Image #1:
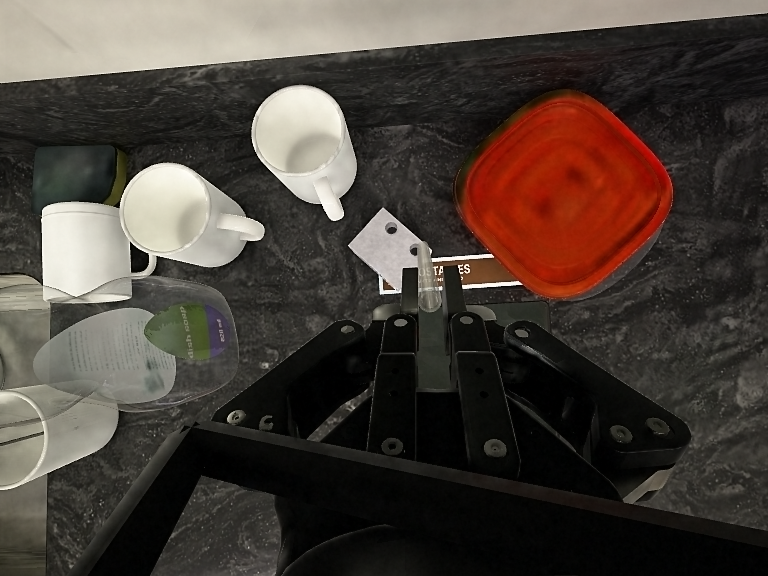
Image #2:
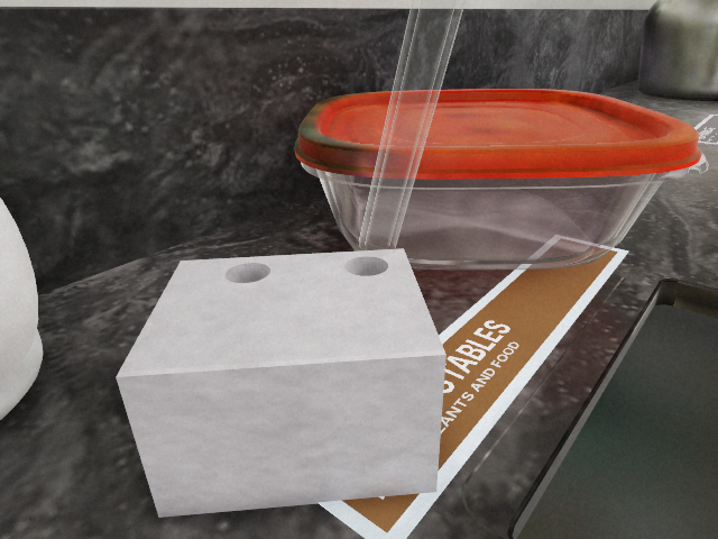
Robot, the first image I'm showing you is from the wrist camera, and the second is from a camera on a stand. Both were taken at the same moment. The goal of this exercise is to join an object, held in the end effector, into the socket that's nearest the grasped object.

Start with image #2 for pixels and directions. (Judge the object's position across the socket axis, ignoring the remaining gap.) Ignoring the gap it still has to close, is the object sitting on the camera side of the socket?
No
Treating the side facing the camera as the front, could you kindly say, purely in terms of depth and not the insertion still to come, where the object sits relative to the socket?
Behind it
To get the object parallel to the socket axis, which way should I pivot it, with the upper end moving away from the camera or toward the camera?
Away
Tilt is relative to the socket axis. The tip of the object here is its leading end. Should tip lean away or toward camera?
toward
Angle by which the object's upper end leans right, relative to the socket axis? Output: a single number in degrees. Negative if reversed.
12
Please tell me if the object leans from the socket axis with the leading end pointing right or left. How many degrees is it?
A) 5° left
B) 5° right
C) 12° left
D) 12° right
C
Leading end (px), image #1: [422, 246]
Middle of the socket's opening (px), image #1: [415, 249]
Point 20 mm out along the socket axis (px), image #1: [415, 245]
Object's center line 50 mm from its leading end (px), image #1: [423, 253]
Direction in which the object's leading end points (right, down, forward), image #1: [0.08, -0.20, 0.98]
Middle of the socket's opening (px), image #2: [366, 265]
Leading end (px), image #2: [376, 245]
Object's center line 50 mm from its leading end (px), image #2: [426, 47]
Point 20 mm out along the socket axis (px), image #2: [365, 190]
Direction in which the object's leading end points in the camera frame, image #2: [-0.18, 0.77, 0.62]
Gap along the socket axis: 2.9 mm
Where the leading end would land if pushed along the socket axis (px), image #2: [376, 255]
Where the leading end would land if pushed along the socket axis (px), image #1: [422, 247]
